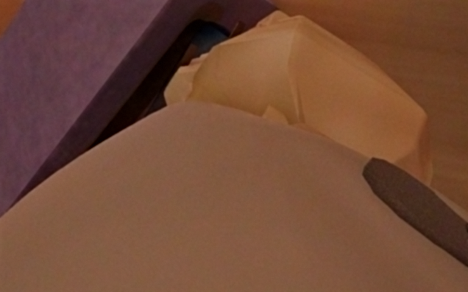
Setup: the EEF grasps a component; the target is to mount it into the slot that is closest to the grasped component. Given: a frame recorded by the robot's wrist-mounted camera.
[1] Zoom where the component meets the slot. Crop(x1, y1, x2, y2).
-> crop(0, 0, 270, 270)
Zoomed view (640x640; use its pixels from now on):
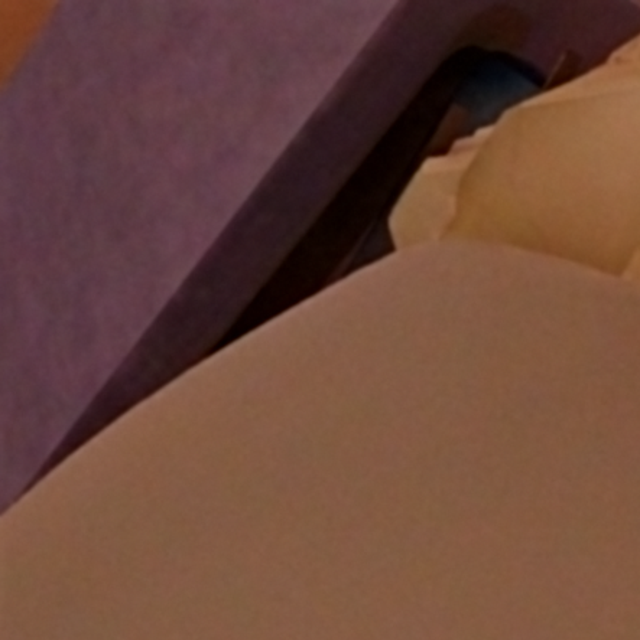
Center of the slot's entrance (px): (327, 245)
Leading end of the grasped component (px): (368, 255)
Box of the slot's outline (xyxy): [148, 41, 509, 430]
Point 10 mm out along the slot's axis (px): (367, 285)
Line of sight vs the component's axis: 69.7°
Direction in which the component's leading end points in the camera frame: [-0.79, -0.59, 0.18]
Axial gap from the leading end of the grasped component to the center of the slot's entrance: 8.5 mm
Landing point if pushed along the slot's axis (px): (332, 219)
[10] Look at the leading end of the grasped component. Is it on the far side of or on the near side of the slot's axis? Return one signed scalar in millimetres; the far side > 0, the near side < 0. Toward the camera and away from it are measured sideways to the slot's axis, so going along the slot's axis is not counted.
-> -7.7
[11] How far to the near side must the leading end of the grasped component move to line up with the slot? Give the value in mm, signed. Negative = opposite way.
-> -7.7
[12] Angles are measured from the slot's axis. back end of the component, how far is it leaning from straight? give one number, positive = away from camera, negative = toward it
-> -4.6°
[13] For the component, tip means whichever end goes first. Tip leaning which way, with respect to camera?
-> Away from the camera.
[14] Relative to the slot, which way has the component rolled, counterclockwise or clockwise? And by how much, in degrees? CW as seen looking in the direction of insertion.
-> Clockwise, 1.0°
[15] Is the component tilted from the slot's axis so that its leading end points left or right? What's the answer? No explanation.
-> Left
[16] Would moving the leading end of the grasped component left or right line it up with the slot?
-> Left
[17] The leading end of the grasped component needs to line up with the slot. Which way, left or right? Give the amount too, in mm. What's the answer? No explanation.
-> Left, 3.6 mm
